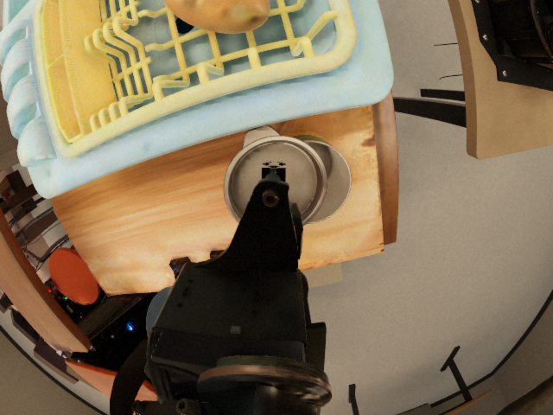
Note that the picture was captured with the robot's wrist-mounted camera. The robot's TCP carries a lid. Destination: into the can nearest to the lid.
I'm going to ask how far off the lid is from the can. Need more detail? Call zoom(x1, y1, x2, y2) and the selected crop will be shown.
zoom(150, 30, 410, 290)
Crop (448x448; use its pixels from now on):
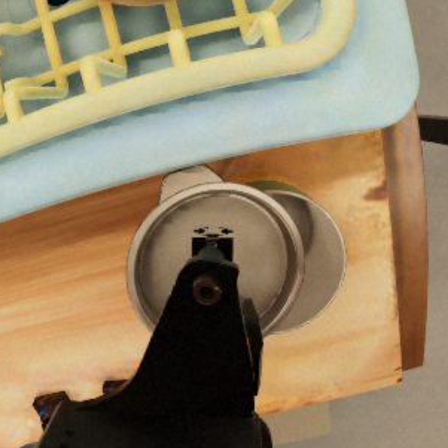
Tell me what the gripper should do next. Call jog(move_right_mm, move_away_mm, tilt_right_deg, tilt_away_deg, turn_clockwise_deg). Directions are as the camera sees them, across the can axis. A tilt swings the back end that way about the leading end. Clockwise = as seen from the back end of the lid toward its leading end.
jog(20.8, 10.2, -10, -2, 0)
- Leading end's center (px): [214, 266]
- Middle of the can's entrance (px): [272, 267]
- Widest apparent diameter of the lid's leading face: 153 px
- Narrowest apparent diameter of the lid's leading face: 142 px
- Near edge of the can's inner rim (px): [256, 195]
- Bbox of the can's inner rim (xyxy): [197, 193, 343, 332]
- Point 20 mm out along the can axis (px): [281, 287]
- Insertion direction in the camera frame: [-0.02, -0.43, 0.90]
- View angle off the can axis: 22°
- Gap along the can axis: 11.8 mm
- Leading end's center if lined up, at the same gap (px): [277, 278]
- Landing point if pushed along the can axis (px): [213, 255]
